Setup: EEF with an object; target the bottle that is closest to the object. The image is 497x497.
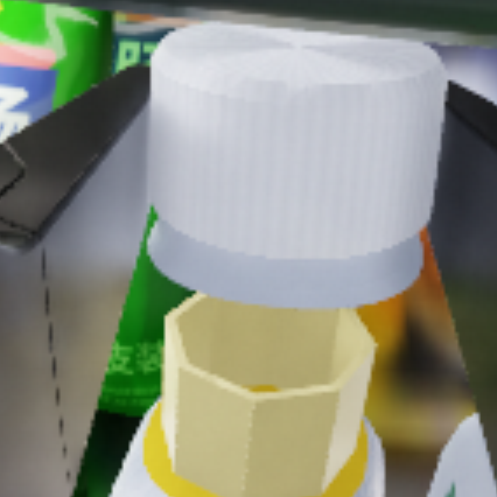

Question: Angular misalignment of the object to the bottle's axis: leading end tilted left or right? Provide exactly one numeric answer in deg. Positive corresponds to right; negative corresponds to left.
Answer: 1
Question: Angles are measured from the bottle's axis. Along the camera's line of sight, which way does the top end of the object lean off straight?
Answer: Away from the camera
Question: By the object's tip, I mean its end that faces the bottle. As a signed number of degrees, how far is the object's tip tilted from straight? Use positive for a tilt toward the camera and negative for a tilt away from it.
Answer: +4°
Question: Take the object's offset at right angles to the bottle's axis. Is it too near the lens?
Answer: Yes
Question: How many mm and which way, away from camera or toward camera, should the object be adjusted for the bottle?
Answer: 3 mm away from the camera.
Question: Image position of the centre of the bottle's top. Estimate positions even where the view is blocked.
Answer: (269, 332)
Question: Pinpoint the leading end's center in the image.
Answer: (287, 238)
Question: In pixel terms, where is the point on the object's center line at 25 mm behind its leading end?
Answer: (300, 57)
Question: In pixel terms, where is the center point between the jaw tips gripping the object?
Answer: (276, 109)
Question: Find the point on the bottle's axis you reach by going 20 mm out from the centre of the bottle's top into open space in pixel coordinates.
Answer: (281, 217)
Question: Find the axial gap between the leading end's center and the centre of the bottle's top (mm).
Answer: 19 mm
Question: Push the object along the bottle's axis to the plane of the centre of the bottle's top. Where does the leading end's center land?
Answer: (275, 346)
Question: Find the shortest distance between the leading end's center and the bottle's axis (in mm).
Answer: 4 mm
